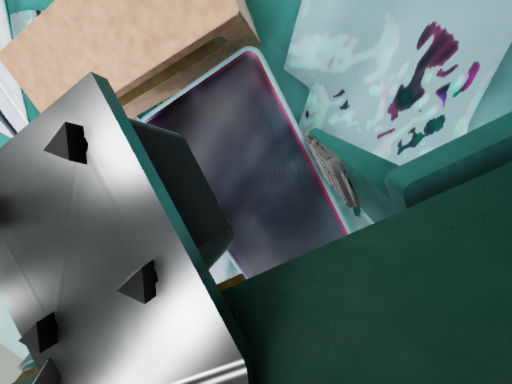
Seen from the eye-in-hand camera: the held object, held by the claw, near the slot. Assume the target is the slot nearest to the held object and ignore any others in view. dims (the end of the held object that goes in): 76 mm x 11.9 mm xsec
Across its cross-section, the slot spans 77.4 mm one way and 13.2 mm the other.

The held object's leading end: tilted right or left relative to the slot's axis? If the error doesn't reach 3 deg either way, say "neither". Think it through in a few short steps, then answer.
Leading end at x=192, y=84
50 mm back along its center line: x=242, y=167
If it were straight, that would be at x=234, y=170
The difference has a component of 7.5 px right
At about 1.7 px/mm, that's 7.5 / 1.7 = 4.4 mm
Its rear end leans asin(4.4 / 50) = 5° that way, so its leading end points left
Answer: left

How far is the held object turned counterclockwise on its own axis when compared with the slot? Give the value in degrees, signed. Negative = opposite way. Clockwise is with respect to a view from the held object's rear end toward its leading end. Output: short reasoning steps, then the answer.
Across its leading end, its midline runs from x=141, y=120 to x=249, y=45
Matched to the slot, that would run from x=146, y=119 to x=247, y=41
So it's rolled about 9° clockwise
Answer: -9

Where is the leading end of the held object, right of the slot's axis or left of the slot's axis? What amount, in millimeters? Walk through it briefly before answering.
Leading end at x=192, y=84, slot at x=151, y=83
Gap along the axis ≈ 8.3 mm
Pushed straight in, it lands at x=183, y=68
Its miss has a component of 36.0 px right
Scale that way ≈ 2.0 px/mm
Offset = 36.0 / 2.0 = 18.0 mm
Answer: right, 18.0 mm

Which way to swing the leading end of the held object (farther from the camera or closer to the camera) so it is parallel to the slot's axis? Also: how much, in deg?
closer, 5 deg
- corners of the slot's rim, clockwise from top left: x=88, y=116, x=211, y=40, x=220, y=46, x=107, y=114
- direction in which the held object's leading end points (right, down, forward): [-0.50, -0.83, -0.25]
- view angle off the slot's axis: 76 deg
